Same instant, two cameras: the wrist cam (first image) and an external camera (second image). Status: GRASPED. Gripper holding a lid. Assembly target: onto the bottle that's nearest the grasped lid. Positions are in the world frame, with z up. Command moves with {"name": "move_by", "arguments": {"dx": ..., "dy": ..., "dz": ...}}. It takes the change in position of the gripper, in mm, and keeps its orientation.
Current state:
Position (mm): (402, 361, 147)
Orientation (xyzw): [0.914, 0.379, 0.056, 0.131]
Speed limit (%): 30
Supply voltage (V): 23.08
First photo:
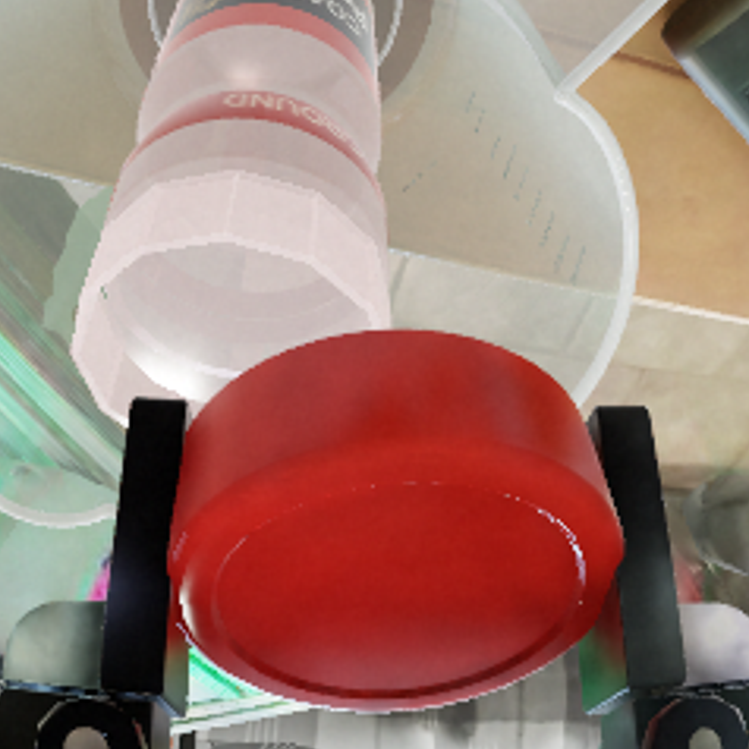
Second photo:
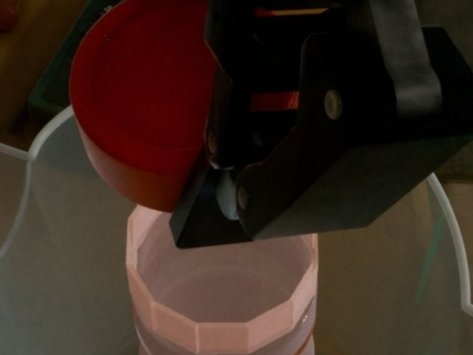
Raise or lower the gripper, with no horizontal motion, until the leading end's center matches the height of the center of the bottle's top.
{"name": "move_by", "arguments": {"dx": 0, "dy": 0, "dz": -23}}
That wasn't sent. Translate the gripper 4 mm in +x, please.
{"name": "move_by", "arguments": {"dx": 4, "dy": 0, "dz": 0}}
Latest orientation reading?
[0.914, 0.379, 0.056, 0.131]
